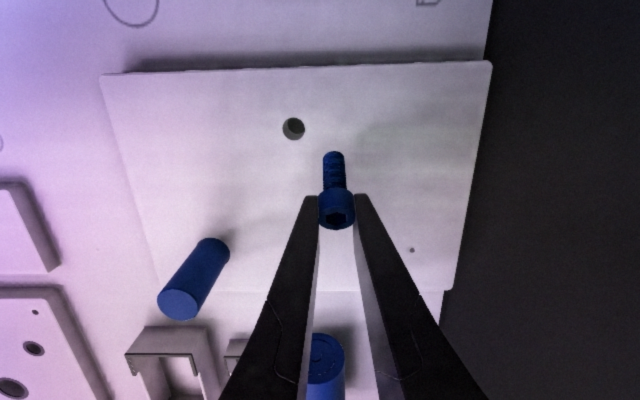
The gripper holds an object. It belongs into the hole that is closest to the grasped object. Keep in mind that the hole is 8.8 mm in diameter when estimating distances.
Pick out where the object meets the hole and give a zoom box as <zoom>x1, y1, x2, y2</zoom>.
<zoom>210, 70, 390, 250</zoom>
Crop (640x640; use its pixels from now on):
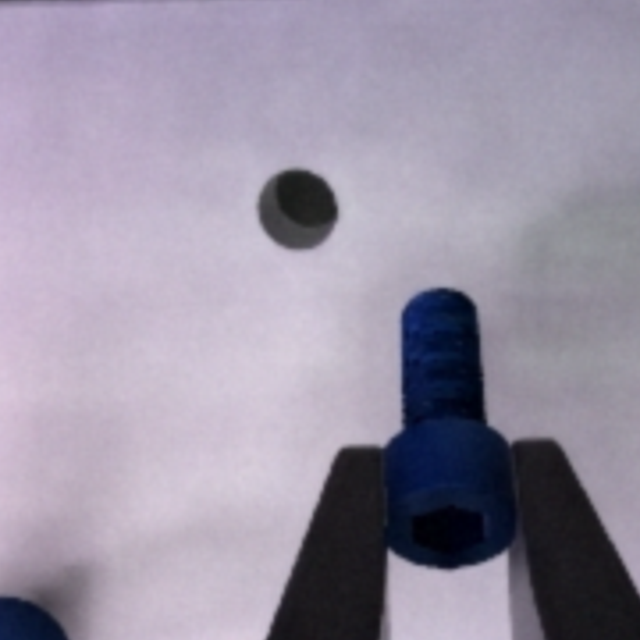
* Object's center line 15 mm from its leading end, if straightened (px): (440, 355)
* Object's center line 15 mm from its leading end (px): (444, 418)

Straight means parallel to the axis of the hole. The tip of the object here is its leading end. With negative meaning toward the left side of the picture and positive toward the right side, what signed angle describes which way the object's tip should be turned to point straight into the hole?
+2°

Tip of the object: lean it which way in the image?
Right
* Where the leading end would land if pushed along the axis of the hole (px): (437, 286)

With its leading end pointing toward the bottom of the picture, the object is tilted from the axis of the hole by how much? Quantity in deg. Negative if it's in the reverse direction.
-27

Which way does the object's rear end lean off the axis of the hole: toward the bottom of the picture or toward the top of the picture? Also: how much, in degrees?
Down, 27°
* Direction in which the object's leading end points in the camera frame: [-0.01, -0.77, 0.64]
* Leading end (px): (439, 313)
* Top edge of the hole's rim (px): (296, 168)
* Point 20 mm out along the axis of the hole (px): (274, 244)
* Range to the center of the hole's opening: 12.2 cm

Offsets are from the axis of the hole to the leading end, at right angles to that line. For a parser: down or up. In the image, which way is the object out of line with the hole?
down

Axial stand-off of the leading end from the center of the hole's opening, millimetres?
Unclear from nearly end-on: probably 7 to 20 mm. A side view would settle it.
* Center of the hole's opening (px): (297, 209)
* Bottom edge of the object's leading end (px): (437, 342)
